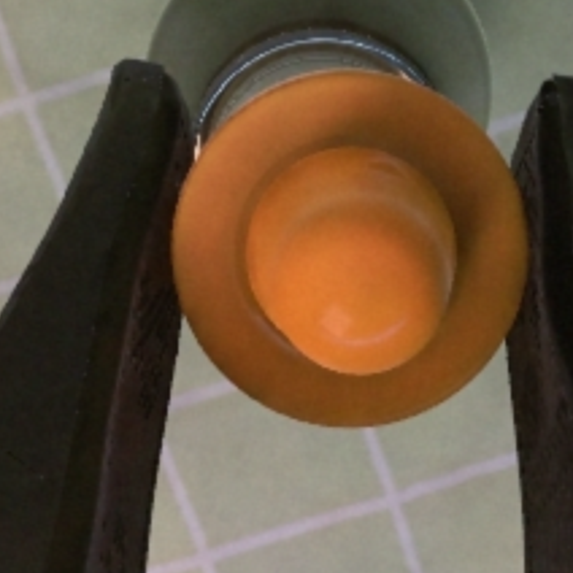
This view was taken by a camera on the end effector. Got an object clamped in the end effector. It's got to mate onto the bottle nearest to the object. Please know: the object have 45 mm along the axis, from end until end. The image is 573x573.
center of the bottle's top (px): (321, 167)
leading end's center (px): (345, 230)
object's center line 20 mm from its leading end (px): (351, 253)
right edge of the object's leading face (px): (507, 230)
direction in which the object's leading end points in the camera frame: [-0.01, 0.01, 1.00]
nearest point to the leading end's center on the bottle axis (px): (323, 231)
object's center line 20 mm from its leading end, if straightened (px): (352, 297)
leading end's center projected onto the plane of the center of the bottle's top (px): (338, 166)
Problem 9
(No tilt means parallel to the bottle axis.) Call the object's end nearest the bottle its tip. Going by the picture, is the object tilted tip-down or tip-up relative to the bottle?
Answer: tip-down
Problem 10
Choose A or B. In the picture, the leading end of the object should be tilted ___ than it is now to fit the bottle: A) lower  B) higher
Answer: B
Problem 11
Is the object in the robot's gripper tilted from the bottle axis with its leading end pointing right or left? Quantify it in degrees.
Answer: 0°
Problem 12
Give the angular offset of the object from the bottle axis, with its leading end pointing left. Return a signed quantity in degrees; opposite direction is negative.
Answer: 0
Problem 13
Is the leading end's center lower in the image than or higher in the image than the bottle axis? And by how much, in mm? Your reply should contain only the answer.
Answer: 0.1 mm higher
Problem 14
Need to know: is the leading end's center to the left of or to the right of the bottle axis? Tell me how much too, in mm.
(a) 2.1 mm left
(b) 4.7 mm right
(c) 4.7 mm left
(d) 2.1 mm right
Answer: d
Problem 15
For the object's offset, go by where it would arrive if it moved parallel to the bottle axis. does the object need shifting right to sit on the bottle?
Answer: no
